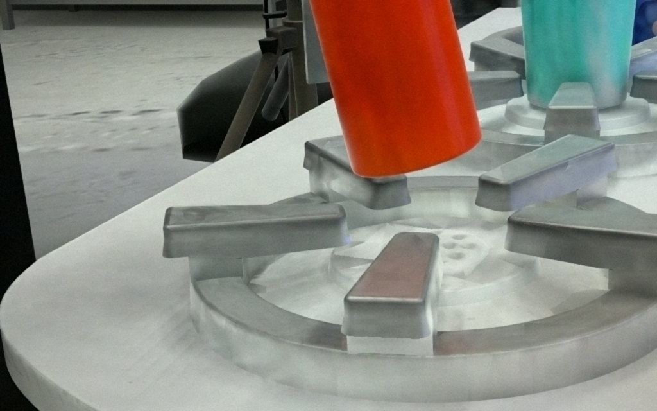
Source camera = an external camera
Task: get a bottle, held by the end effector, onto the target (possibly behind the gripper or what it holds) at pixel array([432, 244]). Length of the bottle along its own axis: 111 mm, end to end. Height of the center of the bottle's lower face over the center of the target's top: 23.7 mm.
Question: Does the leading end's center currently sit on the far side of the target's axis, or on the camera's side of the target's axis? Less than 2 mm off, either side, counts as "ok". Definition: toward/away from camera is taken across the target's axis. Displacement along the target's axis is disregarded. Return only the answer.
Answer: far side

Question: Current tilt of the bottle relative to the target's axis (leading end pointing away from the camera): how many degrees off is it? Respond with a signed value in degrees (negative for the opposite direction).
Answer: -3

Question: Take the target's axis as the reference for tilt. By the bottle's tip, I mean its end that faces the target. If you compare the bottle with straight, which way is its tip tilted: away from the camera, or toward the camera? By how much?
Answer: Toward the camera, 3 degrees

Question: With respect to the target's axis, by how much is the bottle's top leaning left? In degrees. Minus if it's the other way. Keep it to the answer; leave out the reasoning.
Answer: 13

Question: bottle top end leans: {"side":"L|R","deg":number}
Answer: {"side":"L","deg":13}

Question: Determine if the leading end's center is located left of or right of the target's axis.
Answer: left
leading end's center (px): (417, 156)
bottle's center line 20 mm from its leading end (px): (398, 84)
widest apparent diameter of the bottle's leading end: 134 px
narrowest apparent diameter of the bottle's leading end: 30 px
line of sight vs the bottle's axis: 77°
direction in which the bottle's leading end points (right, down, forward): [0.27, 0.93, 0.24]
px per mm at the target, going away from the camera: 1.3
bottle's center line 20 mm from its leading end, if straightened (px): (415, 82)
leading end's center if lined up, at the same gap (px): (429, 159)
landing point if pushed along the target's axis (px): (420, 239)
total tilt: 13°
